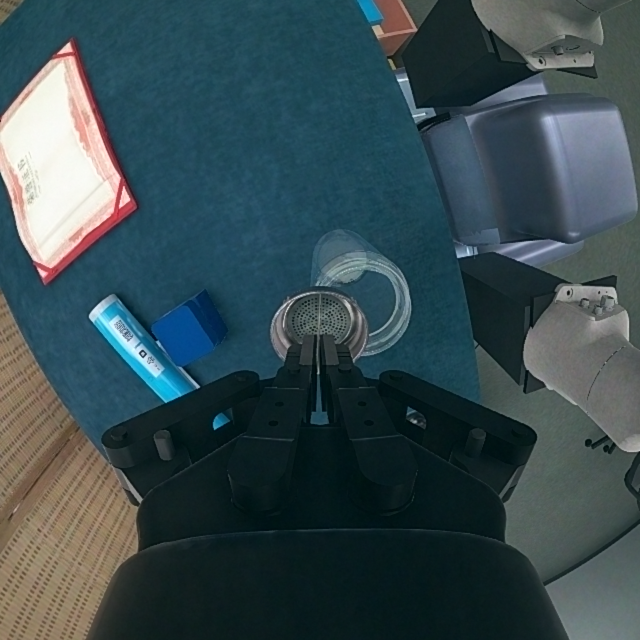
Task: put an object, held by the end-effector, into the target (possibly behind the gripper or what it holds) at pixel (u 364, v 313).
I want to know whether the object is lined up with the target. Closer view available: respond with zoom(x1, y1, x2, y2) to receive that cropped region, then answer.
zoom(160, 210, 450, 500)
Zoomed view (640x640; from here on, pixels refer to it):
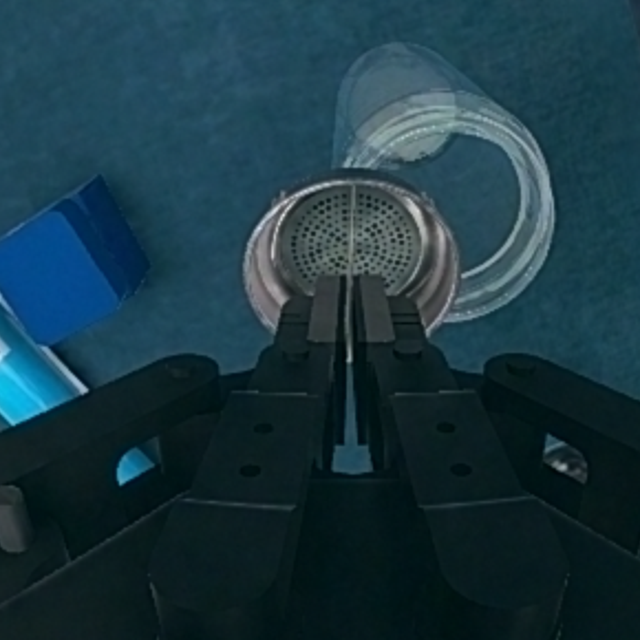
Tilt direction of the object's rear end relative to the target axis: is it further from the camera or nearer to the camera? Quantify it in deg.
further, 8°
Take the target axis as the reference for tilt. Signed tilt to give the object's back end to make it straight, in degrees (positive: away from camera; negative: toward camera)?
-8°
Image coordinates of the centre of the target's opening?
[451, 227]
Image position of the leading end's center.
[351, 247]
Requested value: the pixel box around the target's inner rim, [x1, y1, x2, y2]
[355, 133, 542, 313]
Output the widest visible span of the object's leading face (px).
170 px
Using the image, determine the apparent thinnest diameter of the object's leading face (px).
147 px
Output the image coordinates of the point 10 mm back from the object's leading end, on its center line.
[352, 268]
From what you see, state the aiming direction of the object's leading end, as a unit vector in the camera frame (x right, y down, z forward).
[-0.02, -0.50, 0.87]
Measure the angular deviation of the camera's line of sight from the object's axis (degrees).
30°
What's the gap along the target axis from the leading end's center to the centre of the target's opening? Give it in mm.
12 mm
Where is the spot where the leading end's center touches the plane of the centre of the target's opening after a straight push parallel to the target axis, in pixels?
[351, 230]
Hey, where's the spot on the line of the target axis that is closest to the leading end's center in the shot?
[458, 243]
